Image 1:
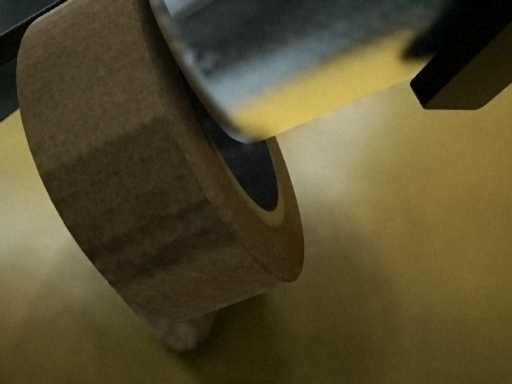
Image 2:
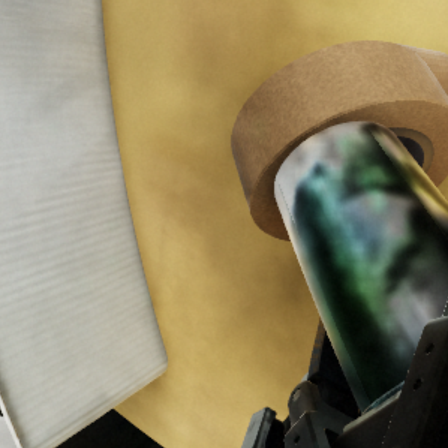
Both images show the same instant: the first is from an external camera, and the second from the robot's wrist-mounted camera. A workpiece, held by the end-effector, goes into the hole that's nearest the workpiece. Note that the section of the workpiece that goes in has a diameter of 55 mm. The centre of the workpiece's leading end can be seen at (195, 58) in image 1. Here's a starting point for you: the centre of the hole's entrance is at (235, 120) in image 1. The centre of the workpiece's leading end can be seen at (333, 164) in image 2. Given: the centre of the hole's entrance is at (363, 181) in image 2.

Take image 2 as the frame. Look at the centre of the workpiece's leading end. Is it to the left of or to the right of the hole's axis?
Left
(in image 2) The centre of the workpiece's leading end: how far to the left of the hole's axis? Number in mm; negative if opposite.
7.9
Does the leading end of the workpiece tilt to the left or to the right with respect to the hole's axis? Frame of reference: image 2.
Left
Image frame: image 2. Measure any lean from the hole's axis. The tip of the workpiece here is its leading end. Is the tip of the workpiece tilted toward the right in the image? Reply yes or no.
no
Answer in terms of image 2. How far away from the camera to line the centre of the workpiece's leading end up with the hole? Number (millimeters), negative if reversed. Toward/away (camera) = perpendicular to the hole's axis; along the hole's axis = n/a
24.6
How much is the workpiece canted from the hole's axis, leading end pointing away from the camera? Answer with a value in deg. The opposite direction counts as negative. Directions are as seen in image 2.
1
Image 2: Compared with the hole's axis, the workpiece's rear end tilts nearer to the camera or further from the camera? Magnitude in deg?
1° nearer
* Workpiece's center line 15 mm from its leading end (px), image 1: (247, 29)
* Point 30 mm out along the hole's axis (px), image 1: (330, 75)
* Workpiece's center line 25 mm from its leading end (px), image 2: (361, 215)
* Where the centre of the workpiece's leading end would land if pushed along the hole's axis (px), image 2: (332, 160)
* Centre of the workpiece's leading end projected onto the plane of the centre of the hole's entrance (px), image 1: (189, 62)
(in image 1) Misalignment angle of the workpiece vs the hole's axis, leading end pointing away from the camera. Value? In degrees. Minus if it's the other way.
-3
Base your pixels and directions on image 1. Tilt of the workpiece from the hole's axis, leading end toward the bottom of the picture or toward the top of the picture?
Down
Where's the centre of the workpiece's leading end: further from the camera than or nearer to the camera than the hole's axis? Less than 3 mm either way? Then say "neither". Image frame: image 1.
Nearer
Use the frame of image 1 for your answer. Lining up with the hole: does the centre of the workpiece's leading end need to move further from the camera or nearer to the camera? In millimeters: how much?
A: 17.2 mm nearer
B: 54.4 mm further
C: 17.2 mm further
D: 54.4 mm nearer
C
